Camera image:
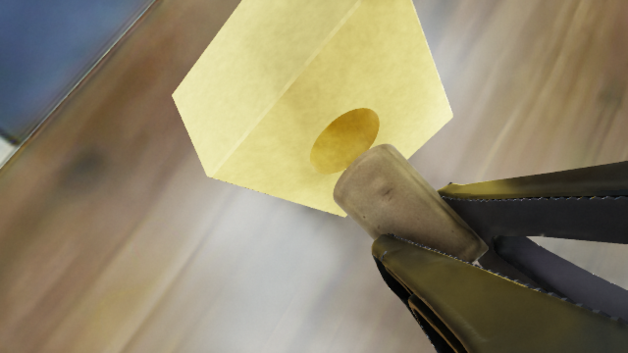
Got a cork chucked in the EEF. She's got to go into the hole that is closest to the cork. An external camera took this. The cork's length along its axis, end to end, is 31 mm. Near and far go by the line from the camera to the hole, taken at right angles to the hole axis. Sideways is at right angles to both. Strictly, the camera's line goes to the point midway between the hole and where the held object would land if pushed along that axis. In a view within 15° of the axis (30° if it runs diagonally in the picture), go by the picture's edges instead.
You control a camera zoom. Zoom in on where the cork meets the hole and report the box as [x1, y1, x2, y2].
[280, 60, 530, 310]
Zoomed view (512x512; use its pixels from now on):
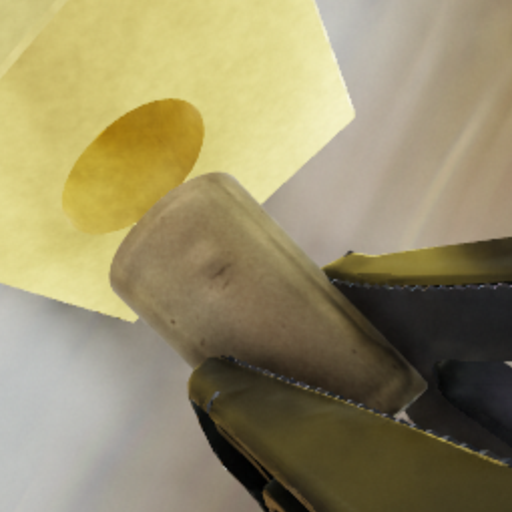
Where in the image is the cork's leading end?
(173, 236)
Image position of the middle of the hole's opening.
(135, 171)
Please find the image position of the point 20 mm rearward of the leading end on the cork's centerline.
(291, 354)
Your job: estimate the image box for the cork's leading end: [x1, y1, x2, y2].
[107, 169, 236, 295]
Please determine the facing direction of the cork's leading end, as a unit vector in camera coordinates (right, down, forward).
[-0.55, -0.65, 0.52]
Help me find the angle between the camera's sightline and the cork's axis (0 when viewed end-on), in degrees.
65 degrees
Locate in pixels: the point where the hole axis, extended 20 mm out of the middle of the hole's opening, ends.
(226, 272)
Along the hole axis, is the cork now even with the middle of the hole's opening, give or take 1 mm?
no
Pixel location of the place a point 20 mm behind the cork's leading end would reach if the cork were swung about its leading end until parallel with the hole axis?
(282, 360)
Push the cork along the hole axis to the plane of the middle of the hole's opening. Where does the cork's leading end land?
(121, 176)
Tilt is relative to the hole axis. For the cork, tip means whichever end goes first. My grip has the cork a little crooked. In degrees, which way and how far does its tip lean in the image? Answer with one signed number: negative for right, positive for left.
3°
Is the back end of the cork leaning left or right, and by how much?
Right, 3°
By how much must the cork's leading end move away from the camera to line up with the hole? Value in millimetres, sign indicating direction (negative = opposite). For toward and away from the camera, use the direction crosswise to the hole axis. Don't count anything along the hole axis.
1.6
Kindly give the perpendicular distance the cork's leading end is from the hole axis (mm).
2.5 mm
